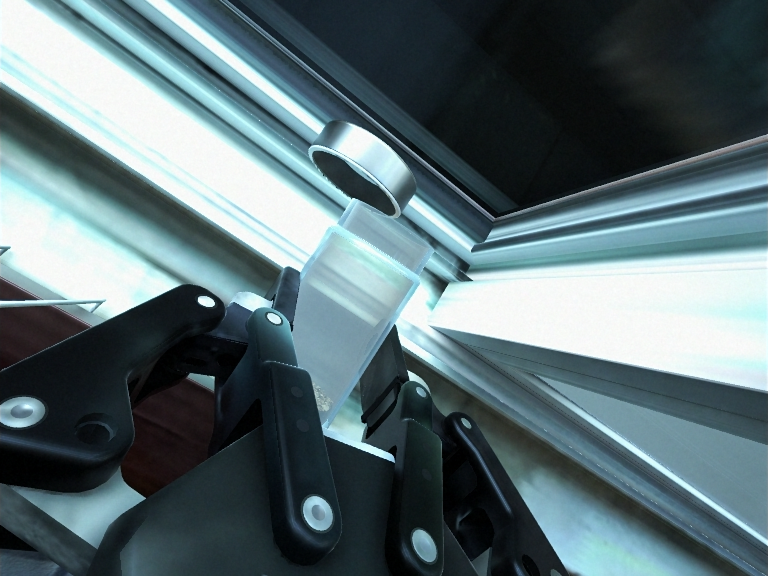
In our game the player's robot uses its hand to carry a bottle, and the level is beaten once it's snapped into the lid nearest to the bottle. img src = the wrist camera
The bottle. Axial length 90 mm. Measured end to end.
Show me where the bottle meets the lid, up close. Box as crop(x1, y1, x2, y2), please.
crop(150, 50, 550, 450)
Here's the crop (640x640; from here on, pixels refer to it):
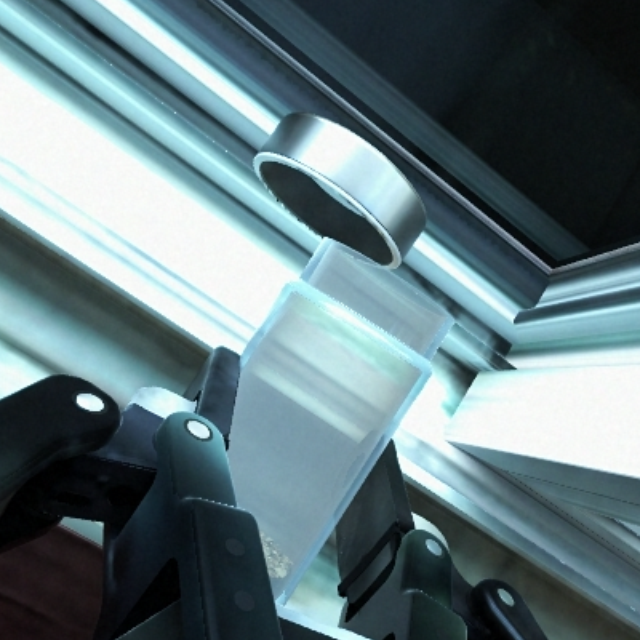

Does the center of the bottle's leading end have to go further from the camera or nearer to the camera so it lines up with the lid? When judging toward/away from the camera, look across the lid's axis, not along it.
further

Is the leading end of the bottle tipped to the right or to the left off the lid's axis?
left

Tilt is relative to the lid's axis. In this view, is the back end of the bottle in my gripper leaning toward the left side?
No

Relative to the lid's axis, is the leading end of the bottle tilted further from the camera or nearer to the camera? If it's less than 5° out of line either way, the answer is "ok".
nearer

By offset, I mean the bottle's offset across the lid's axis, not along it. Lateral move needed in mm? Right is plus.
-21.9 mm

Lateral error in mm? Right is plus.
21.9 mm
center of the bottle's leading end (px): (389, 280)
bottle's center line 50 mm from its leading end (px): (284, 449)
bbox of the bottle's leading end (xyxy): [324, 236, 455, 321]
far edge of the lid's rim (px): (319, 235)
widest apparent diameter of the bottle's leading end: 155 px
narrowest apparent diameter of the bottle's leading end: 16 px
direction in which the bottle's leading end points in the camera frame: [0.53, -0.85, -0.04]
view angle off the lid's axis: 74°
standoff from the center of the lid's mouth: 5.3 mm
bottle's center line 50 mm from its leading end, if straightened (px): (276, 449)
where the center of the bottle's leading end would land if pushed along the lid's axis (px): (401, 263)
